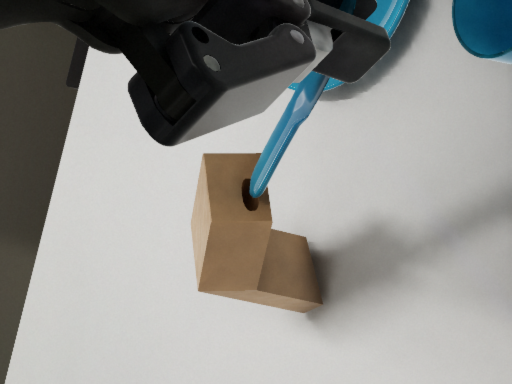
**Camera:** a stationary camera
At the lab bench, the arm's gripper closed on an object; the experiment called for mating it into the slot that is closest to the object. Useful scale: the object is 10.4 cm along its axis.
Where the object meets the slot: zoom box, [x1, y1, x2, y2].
[210, 110, 320, 220]
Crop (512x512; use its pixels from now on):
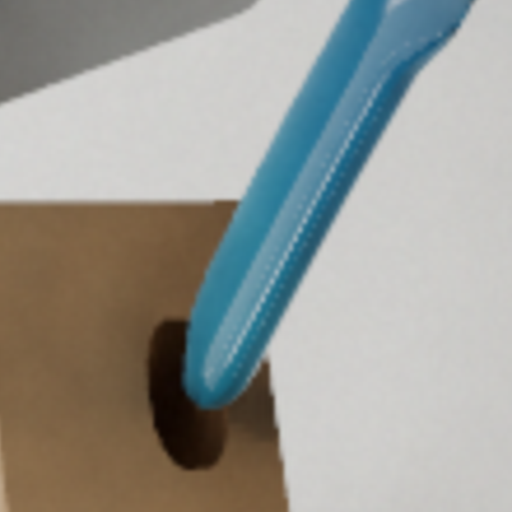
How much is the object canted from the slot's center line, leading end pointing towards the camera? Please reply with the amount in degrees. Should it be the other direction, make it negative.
3.9
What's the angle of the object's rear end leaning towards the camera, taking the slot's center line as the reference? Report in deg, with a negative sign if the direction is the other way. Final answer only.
-3.9
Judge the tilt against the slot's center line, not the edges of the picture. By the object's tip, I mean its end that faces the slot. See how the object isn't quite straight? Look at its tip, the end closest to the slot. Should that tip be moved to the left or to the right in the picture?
Right
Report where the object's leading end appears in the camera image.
(196, 385)
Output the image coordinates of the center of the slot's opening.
(187, 393)
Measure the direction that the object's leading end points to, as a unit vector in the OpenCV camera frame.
[-0.32, 0.60, 0.73]
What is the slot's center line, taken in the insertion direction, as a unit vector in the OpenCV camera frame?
[-0.13, 0.60, 0.79]
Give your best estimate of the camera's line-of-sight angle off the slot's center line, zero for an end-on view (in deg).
37.7°
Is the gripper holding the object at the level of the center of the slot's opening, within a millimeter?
yes
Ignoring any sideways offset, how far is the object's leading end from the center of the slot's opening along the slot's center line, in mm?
0.8 mm
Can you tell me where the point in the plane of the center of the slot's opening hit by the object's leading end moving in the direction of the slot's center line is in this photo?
(195, 391)
